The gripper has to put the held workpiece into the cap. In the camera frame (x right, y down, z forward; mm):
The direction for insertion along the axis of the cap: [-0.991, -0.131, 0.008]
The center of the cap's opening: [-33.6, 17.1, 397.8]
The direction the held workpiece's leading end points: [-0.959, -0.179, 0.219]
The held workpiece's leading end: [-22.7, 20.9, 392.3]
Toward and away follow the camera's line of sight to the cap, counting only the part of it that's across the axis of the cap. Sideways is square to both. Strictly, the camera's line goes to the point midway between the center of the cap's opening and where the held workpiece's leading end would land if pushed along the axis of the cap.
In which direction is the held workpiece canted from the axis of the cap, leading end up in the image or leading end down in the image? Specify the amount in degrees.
4° up
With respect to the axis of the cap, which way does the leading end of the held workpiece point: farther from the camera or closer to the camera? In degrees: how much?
12° farther
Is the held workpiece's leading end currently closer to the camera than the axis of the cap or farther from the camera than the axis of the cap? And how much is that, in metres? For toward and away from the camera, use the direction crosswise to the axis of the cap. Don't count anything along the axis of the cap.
0.0053 m closer
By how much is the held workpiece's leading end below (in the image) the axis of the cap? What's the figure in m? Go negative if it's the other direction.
0.0026
